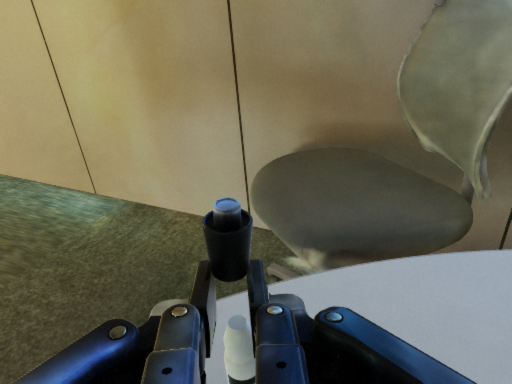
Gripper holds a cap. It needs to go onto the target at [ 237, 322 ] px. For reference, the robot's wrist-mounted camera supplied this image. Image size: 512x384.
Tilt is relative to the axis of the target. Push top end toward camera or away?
toward
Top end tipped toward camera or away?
away
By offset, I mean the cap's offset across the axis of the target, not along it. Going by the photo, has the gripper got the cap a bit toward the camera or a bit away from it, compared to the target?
A bit away from the camera, 2 mm.
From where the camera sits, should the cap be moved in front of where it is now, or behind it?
in front
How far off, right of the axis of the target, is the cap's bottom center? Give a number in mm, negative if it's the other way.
0
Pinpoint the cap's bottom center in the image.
(230, 269)
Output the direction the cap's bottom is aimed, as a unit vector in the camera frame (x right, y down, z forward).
[0.01, 0.88, 0.47]
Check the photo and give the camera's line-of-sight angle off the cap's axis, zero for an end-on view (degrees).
51°
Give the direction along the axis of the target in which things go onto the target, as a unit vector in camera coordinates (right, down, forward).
[0.08, 0.86, 0.51]
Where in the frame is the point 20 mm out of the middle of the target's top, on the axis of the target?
(232, 288)
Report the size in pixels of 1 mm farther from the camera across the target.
1.8
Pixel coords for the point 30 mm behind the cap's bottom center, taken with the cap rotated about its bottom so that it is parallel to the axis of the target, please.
(220, 207)
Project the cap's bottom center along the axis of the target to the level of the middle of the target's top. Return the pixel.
(237, 318)
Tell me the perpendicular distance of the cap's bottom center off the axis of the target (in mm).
2 mm
